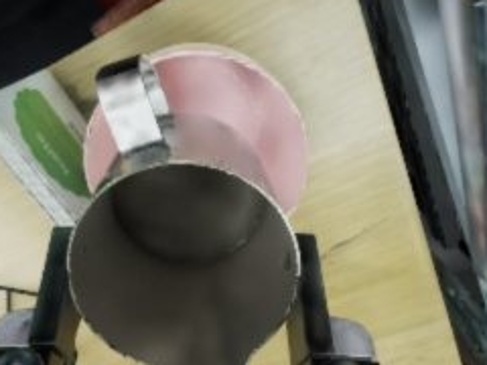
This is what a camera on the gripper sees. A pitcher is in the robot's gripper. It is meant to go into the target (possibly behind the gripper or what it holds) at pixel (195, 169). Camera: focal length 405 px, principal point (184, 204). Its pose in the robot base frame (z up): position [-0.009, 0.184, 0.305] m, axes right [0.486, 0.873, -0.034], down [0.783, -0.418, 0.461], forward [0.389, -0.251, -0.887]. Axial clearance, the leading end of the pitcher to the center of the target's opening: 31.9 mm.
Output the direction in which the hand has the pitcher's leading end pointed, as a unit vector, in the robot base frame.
[0.13, -0.09, -0.99]
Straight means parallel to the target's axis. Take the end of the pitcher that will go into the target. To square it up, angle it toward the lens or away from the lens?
Toward the lens
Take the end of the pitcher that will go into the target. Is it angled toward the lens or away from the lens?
Away from the lens
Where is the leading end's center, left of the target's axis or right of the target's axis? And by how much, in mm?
left, 3.9 mm
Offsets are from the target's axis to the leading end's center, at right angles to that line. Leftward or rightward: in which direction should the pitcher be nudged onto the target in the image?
Rightward
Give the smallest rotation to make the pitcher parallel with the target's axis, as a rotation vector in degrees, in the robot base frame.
[5, 7, 0]
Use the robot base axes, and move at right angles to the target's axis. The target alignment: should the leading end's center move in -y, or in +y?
+y
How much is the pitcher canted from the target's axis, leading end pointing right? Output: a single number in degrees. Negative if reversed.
0
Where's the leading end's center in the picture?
(186, 193)
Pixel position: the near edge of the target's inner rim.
(201, 54)
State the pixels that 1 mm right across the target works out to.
1.8
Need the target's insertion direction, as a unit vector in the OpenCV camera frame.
[0.03, -0.46, 0.89]
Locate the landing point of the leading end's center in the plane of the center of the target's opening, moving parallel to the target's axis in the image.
(188, 168)
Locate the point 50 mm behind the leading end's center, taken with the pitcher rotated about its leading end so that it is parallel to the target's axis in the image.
(183, 250)
